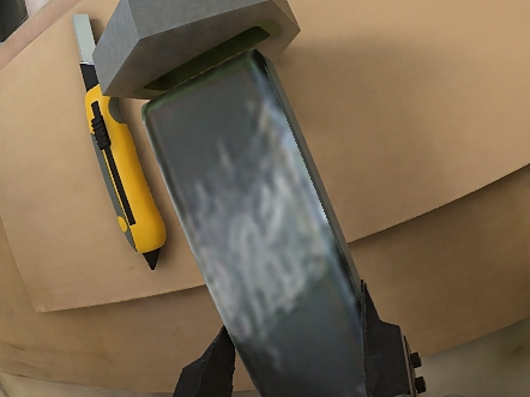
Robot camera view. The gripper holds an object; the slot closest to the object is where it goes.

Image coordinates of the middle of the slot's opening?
(205, 61)
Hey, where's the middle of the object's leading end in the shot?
(201, 79)
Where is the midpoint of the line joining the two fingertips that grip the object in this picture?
(296, 302)
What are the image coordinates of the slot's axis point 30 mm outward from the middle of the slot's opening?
(229, 125)
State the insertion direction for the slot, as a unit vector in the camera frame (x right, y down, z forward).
[-0.36, -0.92, 0.16]
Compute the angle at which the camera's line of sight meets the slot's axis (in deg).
71
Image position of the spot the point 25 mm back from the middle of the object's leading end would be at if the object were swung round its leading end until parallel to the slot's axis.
(222, 134)
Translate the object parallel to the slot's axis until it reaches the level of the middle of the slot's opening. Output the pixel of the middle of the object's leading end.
(195, 61)
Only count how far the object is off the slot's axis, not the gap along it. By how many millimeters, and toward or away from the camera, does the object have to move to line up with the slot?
4.1 mm away from the camera.
